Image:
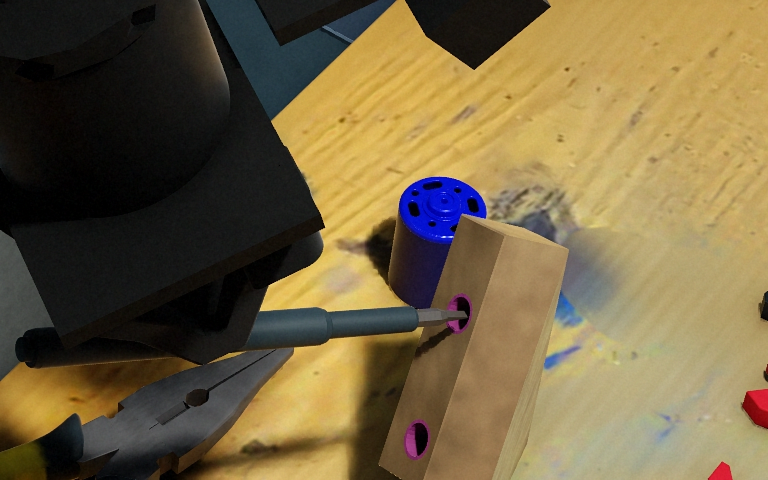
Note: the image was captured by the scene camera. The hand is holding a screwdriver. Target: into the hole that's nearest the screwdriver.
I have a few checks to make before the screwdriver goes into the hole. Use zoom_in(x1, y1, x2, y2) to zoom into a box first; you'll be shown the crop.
zoom_in(360, 230, 500, 370)
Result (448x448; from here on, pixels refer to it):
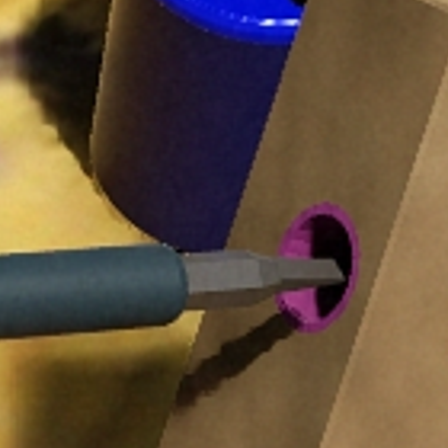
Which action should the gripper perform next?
Tilt the screwdriver's tail end 14 degrees toward the top of the picture and 4 degrees nearer to the camera, pivoting on its leading end. Move the screwdriver 5.6 mm further from the camera. Then push it straight in.
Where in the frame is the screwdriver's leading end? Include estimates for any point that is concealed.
(338,270)
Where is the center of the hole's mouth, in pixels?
(316,268)
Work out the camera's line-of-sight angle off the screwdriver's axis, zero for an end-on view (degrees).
56
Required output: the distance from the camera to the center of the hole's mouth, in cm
86.6 cm
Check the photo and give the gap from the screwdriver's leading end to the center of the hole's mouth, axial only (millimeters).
2.1
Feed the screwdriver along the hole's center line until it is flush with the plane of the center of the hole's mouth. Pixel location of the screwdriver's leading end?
(357,274)
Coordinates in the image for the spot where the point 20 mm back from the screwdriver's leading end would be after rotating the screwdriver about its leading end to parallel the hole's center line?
(159,232)
